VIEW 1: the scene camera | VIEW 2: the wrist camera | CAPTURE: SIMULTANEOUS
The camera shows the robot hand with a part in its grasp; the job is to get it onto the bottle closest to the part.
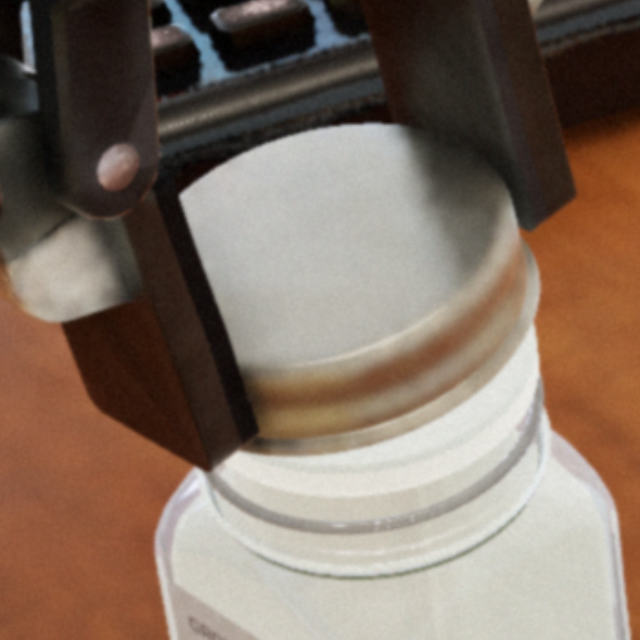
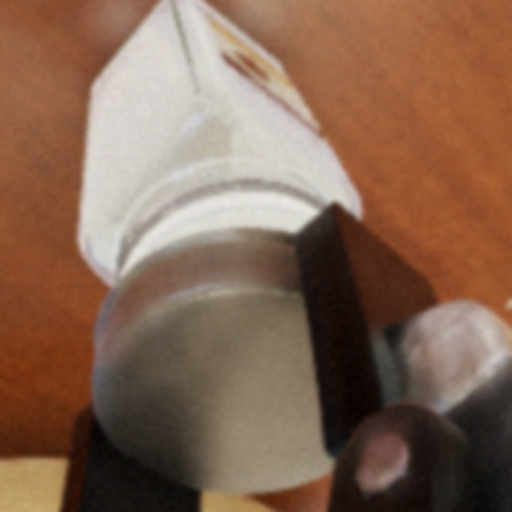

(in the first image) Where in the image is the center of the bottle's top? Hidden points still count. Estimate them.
(359, 348)
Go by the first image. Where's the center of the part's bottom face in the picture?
(343, 324)
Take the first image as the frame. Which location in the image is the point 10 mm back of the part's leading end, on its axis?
(322, 254)
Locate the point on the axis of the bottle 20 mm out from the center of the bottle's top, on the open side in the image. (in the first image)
(338, 207)
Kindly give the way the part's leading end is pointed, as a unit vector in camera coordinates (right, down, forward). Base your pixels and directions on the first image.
[0.18, 0.74, 0.65]
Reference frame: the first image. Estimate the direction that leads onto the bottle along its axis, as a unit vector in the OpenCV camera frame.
[0.06, 0.76, 0.65]
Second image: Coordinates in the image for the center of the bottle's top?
(244, 318)
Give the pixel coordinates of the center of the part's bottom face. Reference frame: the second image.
(242, 349)
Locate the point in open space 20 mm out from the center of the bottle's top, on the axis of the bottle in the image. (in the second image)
(266, 413)
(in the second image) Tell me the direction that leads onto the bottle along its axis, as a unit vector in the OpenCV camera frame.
[-0.09, -0.54, 0.84]
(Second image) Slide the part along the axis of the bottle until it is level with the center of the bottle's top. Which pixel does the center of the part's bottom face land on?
(238, 328)
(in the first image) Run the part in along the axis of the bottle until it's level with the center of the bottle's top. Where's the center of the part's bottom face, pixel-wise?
(348, 358)
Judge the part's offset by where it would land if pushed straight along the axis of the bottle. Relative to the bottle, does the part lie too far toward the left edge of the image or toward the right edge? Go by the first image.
It lies too far toward the left edge.
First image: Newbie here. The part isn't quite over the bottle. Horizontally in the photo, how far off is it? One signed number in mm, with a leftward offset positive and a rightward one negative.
+1.3 mm
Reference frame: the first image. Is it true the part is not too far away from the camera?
Yes
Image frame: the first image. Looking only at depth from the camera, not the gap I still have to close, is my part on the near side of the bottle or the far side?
It's on the near side.
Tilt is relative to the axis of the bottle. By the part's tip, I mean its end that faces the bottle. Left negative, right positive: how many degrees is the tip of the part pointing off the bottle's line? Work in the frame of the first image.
7°
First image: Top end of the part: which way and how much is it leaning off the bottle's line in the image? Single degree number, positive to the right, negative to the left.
-7°
